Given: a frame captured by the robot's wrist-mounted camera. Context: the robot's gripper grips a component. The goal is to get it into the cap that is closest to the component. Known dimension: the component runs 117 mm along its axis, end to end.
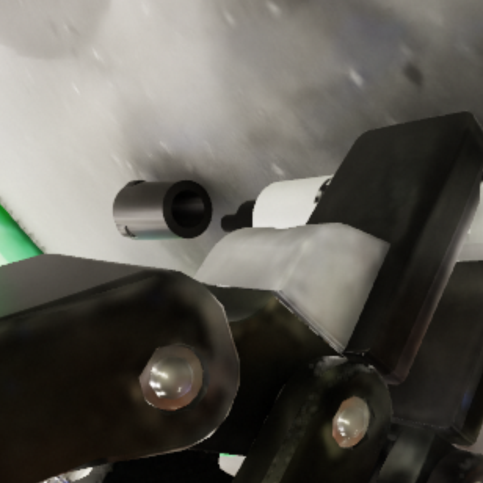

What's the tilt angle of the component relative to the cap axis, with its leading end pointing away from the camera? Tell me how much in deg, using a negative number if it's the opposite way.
-0.6
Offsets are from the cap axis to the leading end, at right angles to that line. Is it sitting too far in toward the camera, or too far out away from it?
Too far in toward the camera
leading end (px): (222, 223)
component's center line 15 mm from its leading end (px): (265, 222)
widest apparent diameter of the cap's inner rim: 39 px
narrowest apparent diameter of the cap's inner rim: 33 px
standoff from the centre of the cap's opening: 29.9 mm
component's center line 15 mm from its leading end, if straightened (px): (264, 222)
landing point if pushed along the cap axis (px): (159, 224)
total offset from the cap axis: 9.8 mm
